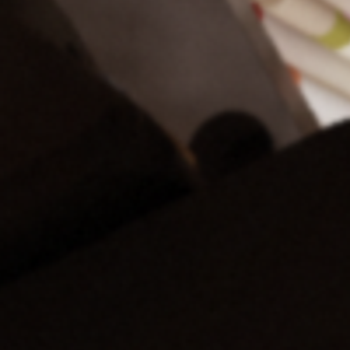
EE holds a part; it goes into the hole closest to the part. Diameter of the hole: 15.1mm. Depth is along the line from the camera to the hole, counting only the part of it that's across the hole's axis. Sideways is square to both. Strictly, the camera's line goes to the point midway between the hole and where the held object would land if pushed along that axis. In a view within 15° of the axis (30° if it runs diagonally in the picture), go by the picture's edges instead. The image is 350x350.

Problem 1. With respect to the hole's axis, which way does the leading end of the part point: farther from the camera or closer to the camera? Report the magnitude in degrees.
Unclear from this view: somewhere between 13° closer and 17° farther. A closer look or another angle would help.
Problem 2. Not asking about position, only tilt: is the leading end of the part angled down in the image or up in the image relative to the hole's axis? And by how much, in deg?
Can't tell exactly from this view: somewhere between 13° up and 16° down. A closer look or another angle would help.
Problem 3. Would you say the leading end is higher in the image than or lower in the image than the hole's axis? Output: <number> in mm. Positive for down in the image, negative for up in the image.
6.9
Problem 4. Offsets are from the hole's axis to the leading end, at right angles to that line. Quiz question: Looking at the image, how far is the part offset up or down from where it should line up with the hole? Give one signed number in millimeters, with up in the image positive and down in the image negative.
-6.9 mm
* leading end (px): (168, 175)
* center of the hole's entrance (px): (229, 156)
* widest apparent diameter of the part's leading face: 67 px
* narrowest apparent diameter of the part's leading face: 60 px
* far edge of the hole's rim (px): (191, 136)
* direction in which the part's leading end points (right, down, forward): [0.29, 0.31, 0.91]
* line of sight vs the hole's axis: 27°
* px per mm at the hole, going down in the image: 6.4
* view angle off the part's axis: 27°
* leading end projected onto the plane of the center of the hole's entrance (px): (222, 203)
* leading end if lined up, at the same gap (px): (175, 125)
